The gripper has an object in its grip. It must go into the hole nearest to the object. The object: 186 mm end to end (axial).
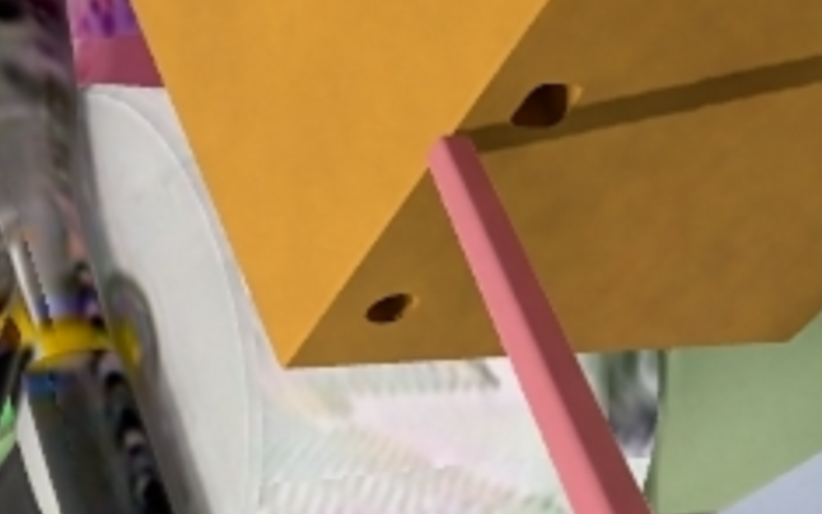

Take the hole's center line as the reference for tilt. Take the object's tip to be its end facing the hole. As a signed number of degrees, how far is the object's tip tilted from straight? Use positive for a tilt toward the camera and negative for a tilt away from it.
-5.8°
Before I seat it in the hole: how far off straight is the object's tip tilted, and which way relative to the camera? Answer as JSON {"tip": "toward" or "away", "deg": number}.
{"tip": "away", "deg": 5.8}
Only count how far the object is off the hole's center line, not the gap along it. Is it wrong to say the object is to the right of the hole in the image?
Yes
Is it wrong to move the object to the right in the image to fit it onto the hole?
No
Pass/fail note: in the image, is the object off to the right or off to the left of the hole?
Off to the left
